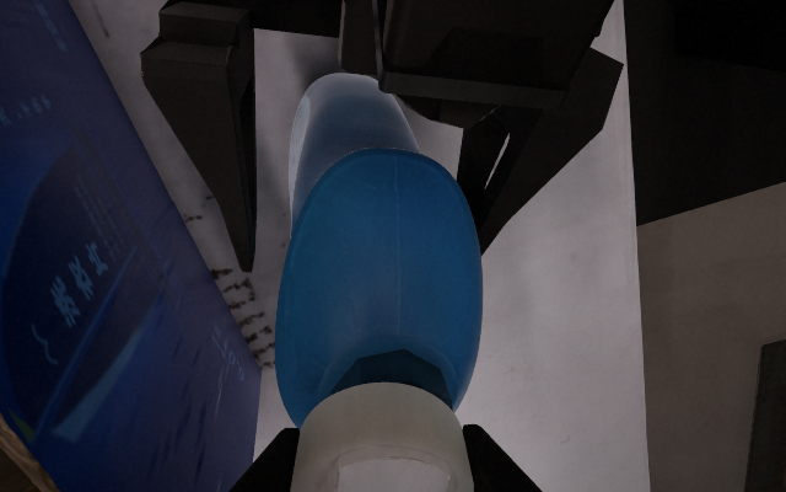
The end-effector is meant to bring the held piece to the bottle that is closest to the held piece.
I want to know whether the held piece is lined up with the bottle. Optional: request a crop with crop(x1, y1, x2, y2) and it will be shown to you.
crop(160, 162, 490, 492)
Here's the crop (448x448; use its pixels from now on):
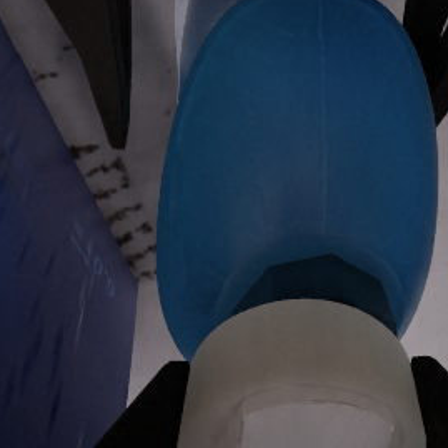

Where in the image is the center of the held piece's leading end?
[300, 386]

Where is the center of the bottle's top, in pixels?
[321, 366]

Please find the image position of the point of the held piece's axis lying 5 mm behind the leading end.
[301, 415]

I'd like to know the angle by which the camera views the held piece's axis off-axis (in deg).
47

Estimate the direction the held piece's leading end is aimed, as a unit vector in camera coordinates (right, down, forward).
[-0.04, -0.45, 0.89]

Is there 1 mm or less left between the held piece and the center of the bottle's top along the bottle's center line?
No

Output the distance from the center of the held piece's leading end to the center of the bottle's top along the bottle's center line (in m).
0.008

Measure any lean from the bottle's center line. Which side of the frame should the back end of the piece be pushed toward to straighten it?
Right

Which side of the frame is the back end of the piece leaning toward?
Left

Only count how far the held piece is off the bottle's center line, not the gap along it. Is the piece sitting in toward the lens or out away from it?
in

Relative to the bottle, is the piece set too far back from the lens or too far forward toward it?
Too far forward toward the lens, 5 mm.
